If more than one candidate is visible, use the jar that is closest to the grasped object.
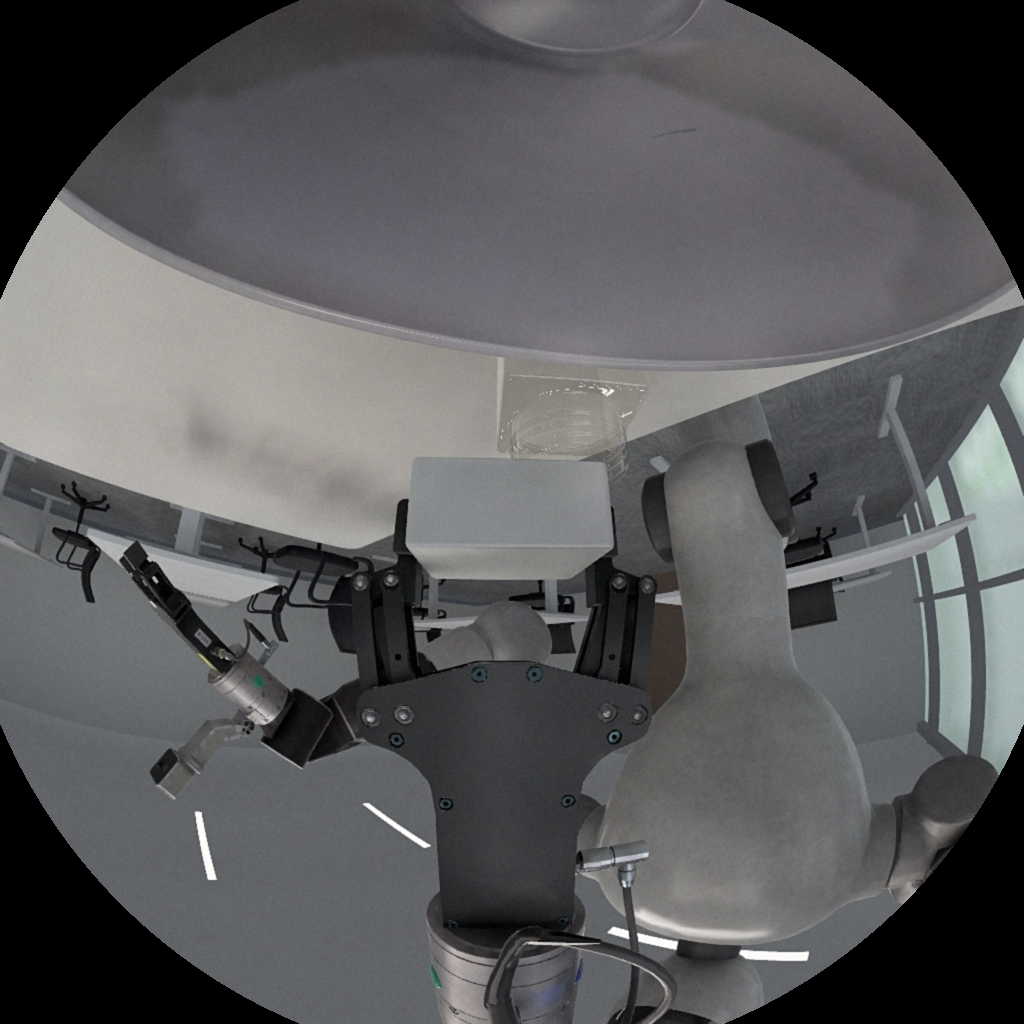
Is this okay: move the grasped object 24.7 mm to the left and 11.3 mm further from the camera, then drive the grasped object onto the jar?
No. That move goes the wrong way. Move the grasped object 24.7 mm to the right and 11.3 mm further from the camera. Then push it straight on.
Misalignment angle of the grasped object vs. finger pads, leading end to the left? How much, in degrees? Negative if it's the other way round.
0
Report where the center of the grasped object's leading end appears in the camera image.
x=505, y=494
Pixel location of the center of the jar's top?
x=571, y=473
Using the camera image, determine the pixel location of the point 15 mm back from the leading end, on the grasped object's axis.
x=505, y=535
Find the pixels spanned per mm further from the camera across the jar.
1.1
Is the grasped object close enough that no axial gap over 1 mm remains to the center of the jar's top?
No
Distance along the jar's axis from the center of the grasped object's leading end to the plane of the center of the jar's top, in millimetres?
12.5 mm
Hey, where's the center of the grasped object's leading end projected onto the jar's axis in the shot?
x=573, y=503
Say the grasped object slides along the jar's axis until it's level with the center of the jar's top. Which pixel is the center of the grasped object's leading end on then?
x=505, y=463
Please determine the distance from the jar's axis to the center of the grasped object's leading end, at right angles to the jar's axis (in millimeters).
27.1
